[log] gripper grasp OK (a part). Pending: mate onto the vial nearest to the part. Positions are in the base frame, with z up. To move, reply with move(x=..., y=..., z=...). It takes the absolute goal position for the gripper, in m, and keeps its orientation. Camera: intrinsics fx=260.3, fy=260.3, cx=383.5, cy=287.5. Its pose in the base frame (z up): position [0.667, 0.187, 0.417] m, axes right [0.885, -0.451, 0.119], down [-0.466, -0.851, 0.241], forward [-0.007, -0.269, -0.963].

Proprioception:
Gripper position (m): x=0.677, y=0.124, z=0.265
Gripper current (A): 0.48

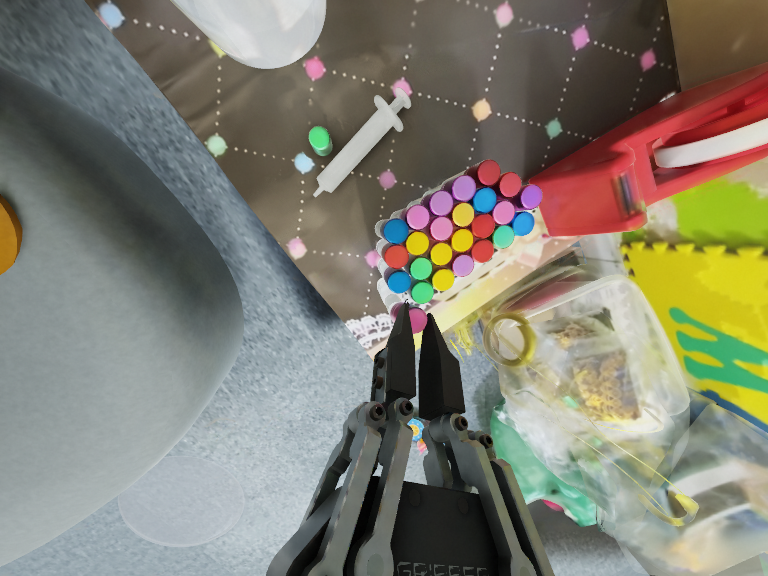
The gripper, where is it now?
x=0.677, y=0.124, z=0.265

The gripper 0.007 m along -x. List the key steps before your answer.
Now at x=0.677, y=0.124, z=0.265
Move by x=-0.007, y=0.000, z=0.000
x: 0.677 - 0.007 = 0.670
y: 0.124 + 0.000 = 0.124
z: 0.265 + 0.000 = 0.265
=> move(x=0.670, y=0.124, z=0.265)

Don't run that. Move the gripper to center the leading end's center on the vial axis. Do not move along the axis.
move(x=0.675, y=0.125, z=0.265)
